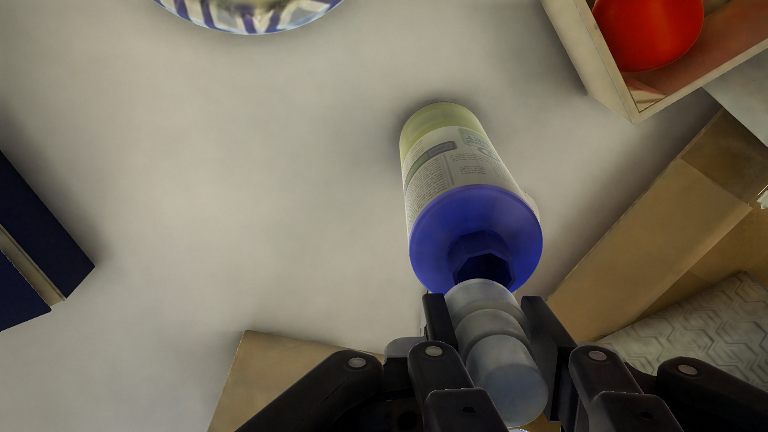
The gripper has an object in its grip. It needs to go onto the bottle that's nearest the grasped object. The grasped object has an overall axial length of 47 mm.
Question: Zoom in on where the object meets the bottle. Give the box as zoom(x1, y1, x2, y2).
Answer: zoom(330, 132, 630, 432)
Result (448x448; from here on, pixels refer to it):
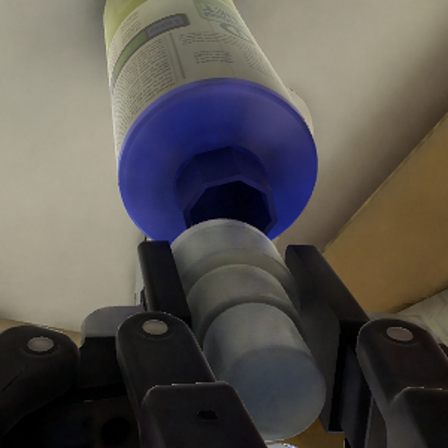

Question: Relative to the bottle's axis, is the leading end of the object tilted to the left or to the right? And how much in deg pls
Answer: 4° left

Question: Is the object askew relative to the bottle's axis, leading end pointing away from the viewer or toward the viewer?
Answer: Away

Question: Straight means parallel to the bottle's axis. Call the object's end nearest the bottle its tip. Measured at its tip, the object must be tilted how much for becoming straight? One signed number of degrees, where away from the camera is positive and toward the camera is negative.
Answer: -14°

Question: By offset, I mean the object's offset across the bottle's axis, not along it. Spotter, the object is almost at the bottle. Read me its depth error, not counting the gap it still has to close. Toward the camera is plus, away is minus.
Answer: -7 mm

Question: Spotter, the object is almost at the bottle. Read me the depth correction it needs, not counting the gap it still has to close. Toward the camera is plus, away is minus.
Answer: +7 mm

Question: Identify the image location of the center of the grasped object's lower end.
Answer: [220, 277]

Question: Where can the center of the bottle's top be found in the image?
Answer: [230, 216]

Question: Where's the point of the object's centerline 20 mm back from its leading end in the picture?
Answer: [237, 317]

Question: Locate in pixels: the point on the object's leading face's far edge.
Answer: [237, 331]

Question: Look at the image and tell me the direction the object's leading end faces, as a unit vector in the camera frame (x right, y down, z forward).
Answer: [0.00, -0.21, 0.98]

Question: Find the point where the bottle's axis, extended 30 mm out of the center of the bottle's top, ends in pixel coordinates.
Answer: [256, 301]

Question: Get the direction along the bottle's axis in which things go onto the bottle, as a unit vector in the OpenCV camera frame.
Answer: [0.00, -0.45, 0.89]

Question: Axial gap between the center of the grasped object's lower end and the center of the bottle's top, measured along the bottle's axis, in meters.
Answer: 0.012 m

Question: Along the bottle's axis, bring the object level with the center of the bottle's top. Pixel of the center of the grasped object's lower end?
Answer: [211, 245]

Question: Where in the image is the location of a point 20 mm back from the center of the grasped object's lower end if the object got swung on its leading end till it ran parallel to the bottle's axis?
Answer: [236, 340]
